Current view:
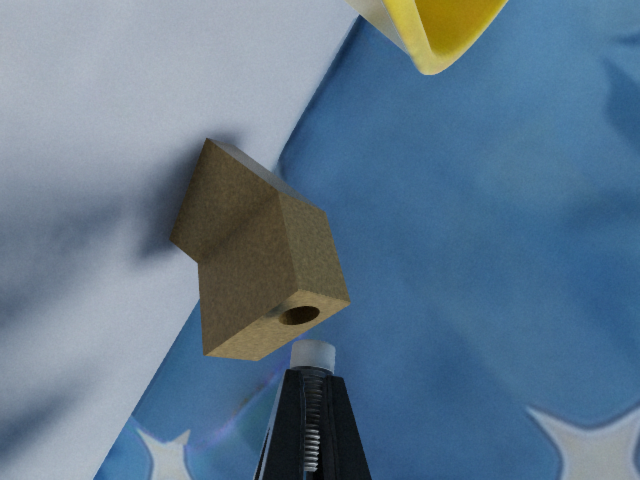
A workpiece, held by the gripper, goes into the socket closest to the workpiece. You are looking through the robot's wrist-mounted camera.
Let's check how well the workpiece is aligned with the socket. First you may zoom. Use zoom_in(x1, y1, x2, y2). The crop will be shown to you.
zoom_in(160, 220, 420, 480)
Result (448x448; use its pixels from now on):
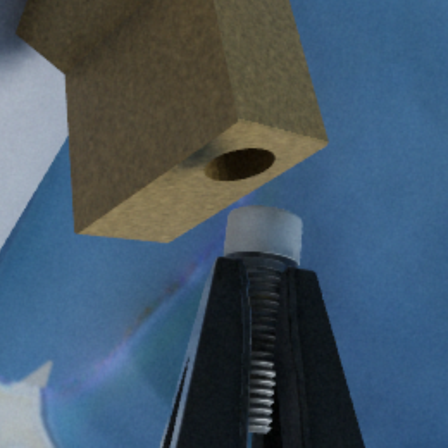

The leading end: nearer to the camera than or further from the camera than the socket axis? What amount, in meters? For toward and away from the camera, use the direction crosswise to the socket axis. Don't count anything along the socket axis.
0.007 m nearer

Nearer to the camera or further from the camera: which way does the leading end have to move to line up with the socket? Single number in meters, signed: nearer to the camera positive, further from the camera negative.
-0.007

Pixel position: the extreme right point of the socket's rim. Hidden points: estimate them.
[275, 157]

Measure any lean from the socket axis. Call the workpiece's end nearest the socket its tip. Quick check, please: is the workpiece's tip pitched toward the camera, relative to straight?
Yes

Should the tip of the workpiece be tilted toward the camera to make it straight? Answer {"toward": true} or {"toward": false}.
{"toward": false}

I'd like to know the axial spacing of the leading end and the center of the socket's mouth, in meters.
0.013

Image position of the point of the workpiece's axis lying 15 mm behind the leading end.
[256, 306]

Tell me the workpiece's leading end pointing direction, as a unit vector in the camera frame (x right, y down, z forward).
[0.09, -0.86, 0.51]

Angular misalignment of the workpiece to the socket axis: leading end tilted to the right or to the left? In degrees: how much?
17° right

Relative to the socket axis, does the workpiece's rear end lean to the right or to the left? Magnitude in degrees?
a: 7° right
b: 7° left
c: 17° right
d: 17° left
d

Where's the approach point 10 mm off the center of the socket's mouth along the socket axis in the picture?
[249, 214]

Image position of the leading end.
[265, 215]

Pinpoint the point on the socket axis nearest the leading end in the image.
[253, 232]

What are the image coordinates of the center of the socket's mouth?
[239, 165]

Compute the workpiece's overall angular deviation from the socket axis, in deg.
18
